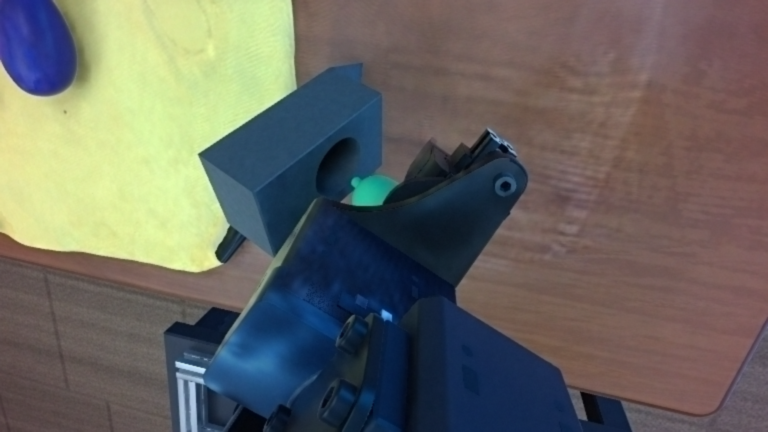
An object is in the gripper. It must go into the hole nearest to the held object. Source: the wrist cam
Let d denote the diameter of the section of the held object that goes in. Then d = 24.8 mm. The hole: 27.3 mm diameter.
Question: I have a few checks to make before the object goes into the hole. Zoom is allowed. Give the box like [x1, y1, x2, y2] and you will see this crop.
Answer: [300, 100, 430, 230]
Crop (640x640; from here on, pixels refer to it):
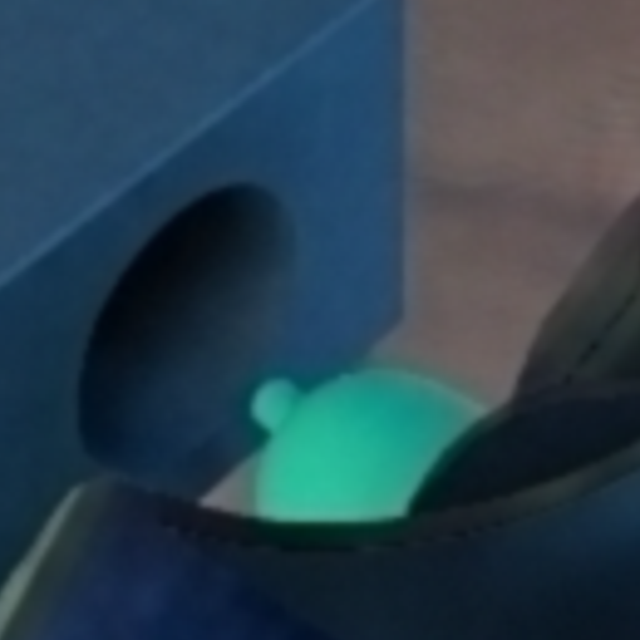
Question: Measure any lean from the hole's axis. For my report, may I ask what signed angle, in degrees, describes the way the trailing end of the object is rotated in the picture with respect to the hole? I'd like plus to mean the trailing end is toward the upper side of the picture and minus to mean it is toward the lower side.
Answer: -8°
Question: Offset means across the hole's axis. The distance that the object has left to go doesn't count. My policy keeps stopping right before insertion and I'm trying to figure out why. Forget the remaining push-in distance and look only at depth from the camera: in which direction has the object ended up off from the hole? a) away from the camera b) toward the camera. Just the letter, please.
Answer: a
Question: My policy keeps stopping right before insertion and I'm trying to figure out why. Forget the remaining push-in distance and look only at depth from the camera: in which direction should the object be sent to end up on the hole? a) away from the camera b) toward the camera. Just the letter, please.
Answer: b
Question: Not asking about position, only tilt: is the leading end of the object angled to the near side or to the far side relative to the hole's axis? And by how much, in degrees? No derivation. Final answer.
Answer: Far side, 9°
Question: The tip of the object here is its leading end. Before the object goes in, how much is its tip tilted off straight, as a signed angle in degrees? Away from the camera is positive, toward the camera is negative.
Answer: +9°
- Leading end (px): [267, 395]
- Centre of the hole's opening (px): [191, 333]
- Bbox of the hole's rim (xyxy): [77, 183, 297, 477]
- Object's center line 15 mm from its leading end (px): [374, 490]
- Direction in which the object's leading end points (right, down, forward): [-0.64, -0.57, 0.51]
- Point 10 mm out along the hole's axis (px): [282, 388]
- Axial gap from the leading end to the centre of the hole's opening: 3 mm
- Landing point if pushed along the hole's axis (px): [240, 379]
